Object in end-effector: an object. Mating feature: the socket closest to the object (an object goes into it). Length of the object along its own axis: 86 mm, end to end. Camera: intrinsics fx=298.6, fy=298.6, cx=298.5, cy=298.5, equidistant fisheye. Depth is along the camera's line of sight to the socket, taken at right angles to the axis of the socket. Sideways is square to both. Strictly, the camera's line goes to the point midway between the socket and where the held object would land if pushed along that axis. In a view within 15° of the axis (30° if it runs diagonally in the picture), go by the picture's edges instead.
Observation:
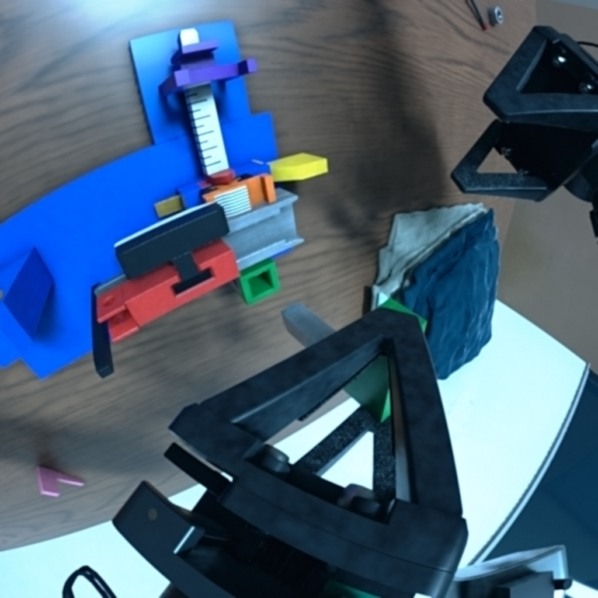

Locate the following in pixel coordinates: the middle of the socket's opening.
(261, 284)
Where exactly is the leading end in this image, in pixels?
(289, 313)
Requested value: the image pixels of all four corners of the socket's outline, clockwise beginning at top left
(247, 279), (269, 269), (273, 288), (253, 298)
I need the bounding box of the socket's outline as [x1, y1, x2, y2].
[247, 269, 273, 298]
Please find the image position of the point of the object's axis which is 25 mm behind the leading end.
(314, 334)
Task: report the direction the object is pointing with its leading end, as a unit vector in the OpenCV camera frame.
[-0.60, -0.47, 0.64]
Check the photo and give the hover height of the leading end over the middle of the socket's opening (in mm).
27
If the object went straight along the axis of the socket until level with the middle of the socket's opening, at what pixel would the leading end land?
(268, 291)
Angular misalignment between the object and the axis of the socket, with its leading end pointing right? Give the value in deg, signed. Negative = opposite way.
-3
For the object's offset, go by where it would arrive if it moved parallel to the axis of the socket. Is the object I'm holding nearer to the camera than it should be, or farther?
It's farther than it should be.
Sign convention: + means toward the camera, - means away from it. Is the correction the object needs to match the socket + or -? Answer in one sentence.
The correction is +.
